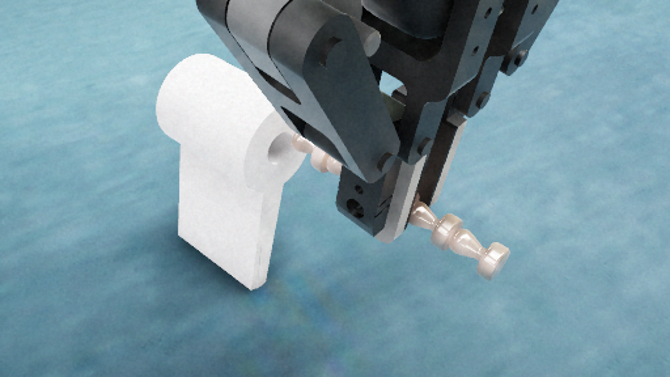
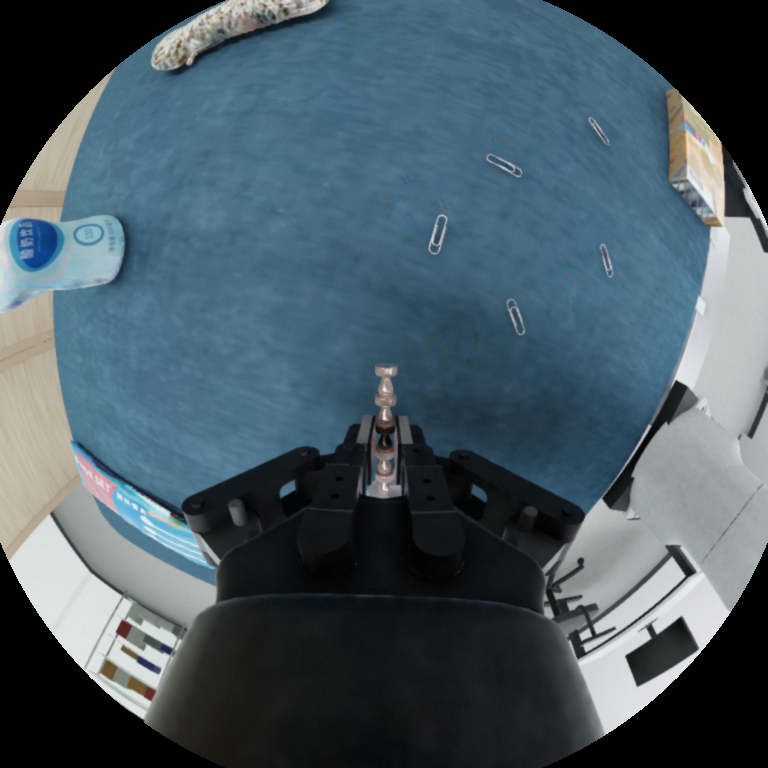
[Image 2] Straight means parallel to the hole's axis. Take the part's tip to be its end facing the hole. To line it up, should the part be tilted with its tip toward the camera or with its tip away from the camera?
Tilt it 3° with its tip away from the camera.
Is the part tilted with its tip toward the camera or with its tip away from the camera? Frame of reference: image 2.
It's tilted 3° with its tip toward the camera.
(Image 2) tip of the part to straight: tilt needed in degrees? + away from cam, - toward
+3°
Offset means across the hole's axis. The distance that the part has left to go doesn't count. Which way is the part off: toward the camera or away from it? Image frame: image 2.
Toward the camera, 1.9 mm.
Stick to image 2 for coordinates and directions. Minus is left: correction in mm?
6.5 mm
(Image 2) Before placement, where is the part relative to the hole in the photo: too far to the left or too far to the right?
It's too far to the left.
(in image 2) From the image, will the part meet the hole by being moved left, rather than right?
No
